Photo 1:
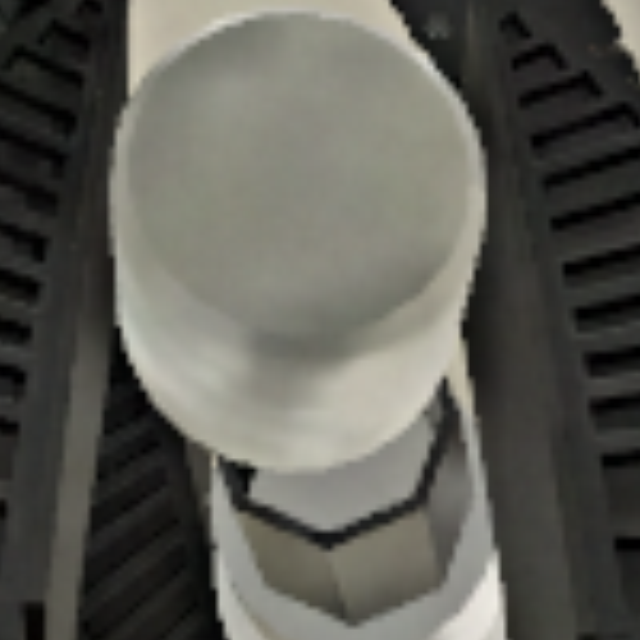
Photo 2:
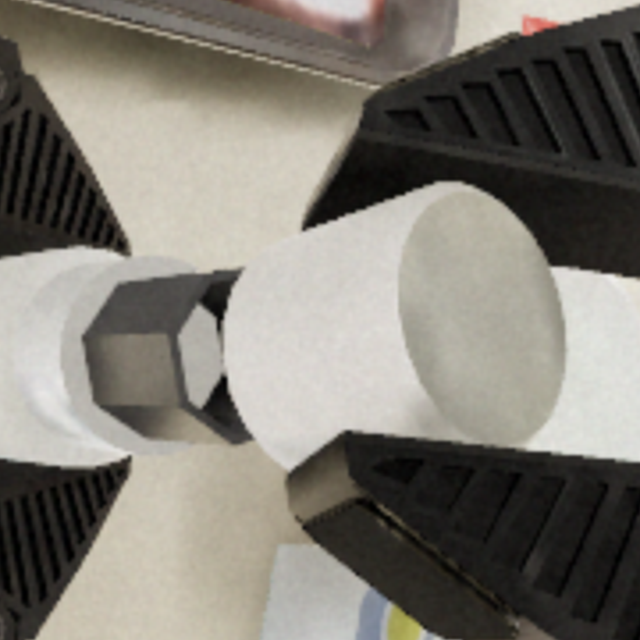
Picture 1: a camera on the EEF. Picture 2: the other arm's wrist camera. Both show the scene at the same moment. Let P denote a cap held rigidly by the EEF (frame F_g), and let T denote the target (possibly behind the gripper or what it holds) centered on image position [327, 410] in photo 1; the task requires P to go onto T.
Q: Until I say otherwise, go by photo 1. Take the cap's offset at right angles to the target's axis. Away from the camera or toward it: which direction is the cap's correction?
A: Toward the camera.
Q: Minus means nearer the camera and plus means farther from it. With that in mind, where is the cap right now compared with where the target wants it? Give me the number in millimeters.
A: +2.9 mm
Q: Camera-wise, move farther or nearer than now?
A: Nearer
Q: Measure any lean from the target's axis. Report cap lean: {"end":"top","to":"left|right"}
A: {"end":"top","to":"right"}
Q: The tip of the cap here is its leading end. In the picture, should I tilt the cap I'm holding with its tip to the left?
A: No
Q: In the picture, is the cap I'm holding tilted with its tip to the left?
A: Yes
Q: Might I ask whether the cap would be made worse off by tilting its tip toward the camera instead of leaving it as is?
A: No
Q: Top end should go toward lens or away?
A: away
